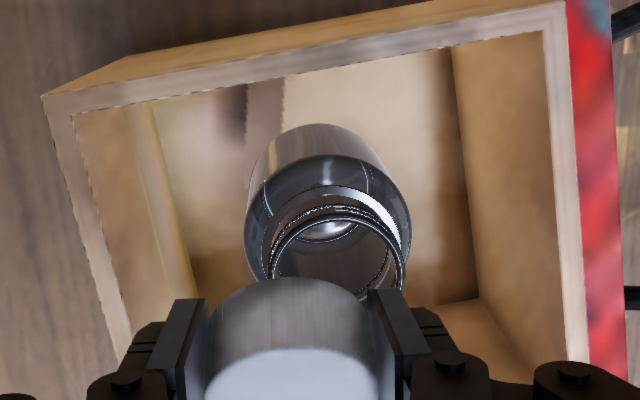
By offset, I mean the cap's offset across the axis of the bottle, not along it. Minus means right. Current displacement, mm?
12.5 mm
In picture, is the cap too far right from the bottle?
No
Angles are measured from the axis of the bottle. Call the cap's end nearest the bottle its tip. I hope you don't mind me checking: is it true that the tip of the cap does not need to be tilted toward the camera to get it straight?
Yes
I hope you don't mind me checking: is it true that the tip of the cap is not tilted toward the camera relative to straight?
No
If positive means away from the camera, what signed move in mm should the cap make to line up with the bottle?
-7.1 mm
